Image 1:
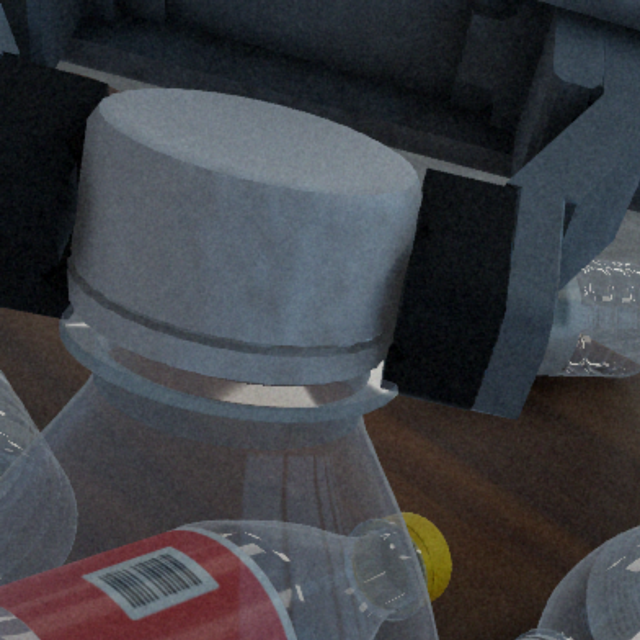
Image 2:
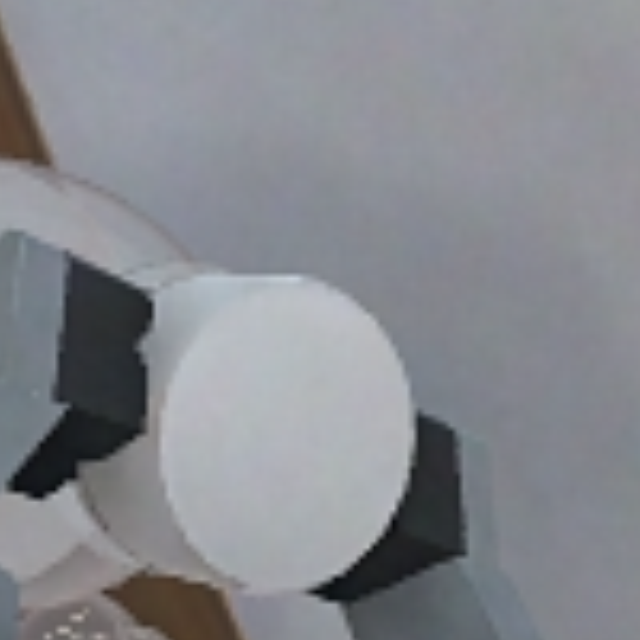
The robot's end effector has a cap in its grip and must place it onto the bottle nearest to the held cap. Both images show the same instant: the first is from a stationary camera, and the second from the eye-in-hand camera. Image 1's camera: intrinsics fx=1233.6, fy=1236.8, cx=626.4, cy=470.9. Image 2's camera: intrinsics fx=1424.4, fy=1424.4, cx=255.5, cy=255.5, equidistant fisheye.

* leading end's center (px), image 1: [236, 315]
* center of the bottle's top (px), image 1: [242, 330]
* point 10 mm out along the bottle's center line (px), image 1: [256, 235]
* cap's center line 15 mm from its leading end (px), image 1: [259, 170]
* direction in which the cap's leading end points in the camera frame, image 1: [-0.28, 0.87, 0.42]
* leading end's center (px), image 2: [195, 425]
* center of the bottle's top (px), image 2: [184, 419]
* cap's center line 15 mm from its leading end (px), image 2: [276, 436]
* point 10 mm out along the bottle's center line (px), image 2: [236, 427]
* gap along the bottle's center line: 1.3 mm
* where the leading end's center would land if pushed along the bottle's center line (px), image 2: [189, 424]
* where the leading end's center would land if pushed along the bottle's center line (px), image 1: [234, 327]

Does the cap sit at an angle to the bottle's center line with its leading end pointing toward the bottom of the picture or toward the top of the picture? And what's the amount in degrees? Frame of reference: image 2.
down, 1°

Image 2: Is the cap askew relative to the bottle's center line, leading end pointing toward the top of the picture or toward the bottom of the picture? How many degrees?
down, 1°

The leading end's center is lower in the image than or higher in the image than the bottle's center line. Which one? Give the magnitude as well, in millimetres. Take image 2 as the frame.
lower, 0.4 mm

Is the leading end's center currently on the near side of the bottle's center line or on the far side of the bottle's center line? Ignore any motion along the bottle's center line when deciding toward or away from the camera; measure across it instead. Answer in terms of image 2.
far side

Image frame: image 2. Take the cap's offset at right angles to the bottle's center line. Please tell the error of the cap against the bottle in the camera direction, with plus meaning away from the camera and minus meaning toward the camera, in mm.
+0.7 mm

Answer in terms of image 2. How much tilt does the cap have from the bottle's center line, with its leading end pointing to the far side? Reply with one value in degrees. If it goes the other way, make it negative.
0

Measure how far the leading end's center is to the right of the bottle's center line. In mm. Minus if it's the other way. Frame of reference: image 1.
-0.7
